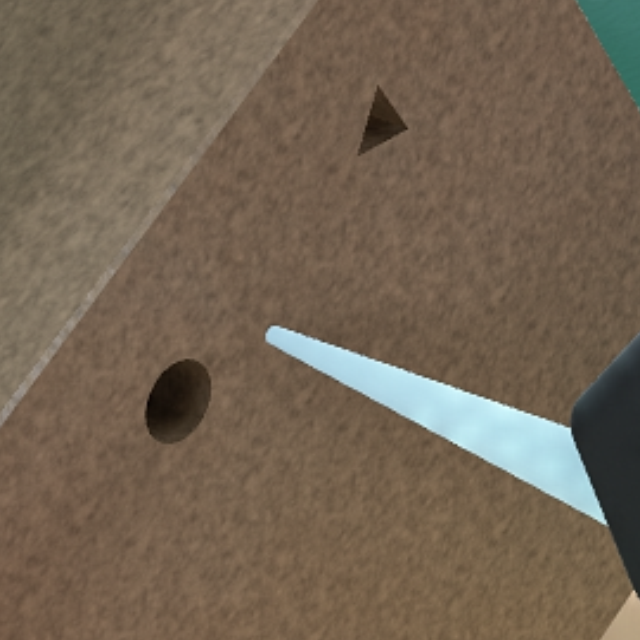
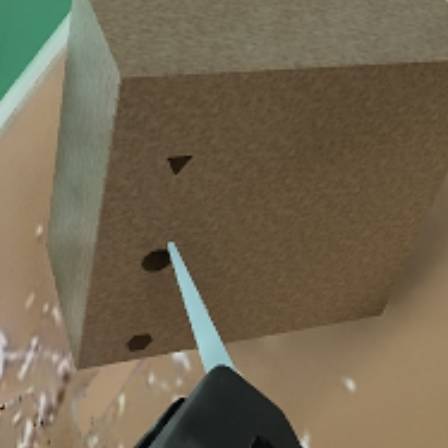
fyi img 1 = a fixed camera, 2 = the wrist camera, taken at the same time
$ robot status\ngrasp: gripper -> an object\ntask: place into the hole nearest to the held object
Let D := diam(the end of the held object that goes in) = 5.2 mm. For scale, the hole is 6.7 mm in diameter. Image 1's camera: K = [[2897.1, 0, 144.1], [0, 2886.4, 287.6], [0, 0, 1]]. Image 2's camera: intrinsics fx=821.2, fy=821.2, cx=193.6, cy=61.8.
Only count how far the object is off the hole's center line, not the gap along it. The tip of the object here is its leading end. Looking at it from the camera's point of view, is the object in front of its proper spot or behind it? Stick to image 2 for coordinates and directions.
front
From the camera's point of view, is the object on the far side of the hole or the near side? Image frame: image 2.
The near side
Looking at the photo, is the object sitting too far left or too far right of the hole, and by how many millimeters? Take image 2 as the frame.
Too far right, 3.7 mm
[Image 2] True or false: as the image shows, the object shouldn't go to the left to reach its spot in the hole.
False
